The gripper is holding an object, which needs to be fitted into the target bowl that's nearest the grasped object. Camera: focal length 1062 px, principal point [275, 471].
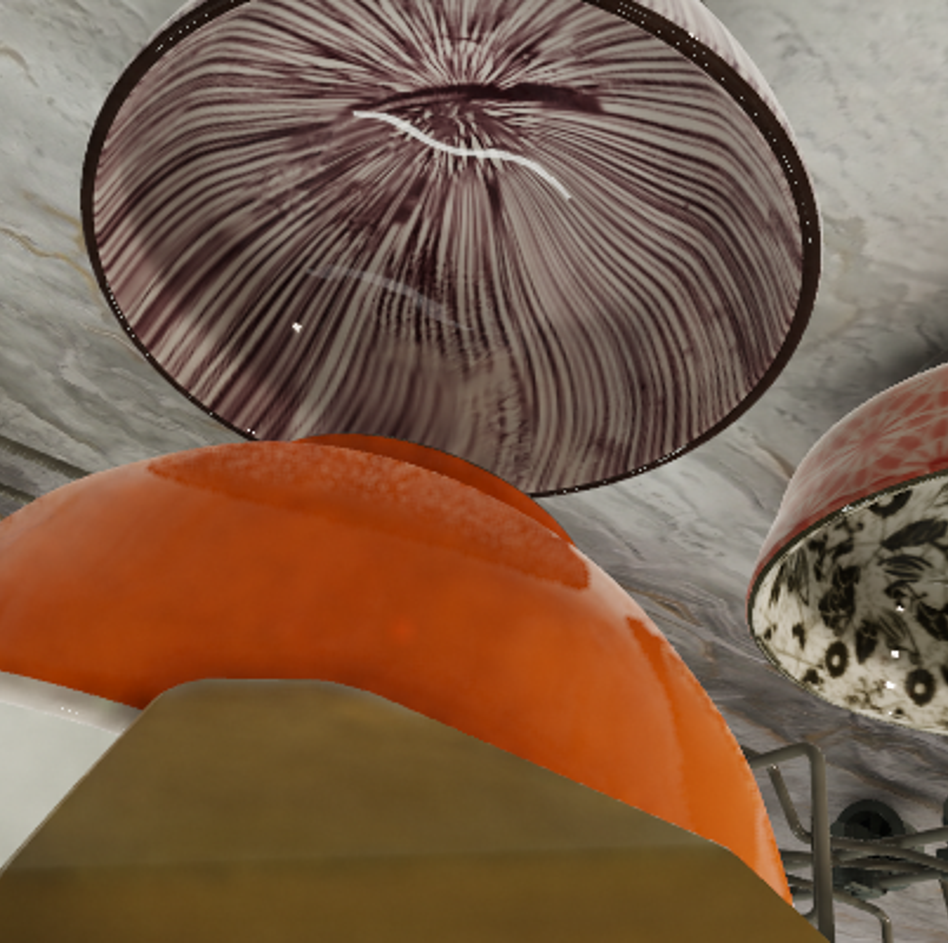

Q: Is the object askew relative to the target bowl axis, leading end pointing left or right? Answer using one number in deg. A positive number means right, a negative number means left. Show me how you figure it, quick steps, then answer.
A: Leading end at [410, 550]
20 mm back along its center line: [365, 668]
If it were straight, that would be at [386, 676]
The difference has a component of 22.4 px left
At about 7.5 px/mm, that's 22.4 / 7.5 = 3.0 mm
Its rear end leans asin(3.0 / 20) = 9° that way, so its leading end points right
=> +9

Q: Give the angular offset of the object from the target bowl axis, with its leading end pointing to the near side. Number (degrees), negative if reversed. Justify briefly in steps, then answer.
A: Leading end at [410, 550]
20 mm back along its center line: [365, 668]
If it were straight, that would be at [386, 676]
The difference has a component of 1.8 px to the near side
At about 3.04 px/mm, that's 1.8 / 3.04 = 0.6 mm
Its rear end leans asin(0.6 / 20) = 2° that way, so its leading end points to the far side
=> -2

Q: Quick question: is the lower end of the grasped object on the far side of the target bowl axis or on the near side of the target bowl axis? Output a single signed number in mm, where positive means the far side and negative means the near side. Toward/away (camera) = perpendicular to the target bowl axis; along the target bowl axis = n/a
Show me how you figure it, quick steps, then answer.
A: Leading end at [410, 550], target bowl at [421, 299]
Gap along the axis ≈ 41.2 mm
Pushed straight in, it lands at [450, 340]
Its miss has a component of 34.5 px to the far side
Scale that way ≈ 4.22 px/mm
Offset = 34.5 / 4.22 = 8.2 mm
=> +8.2

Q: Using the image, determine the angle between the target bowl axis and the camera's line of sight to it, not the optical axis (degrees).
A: 46 degrees

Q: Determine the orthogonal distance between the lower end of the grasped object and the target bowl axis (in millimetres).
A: 10.1 mm
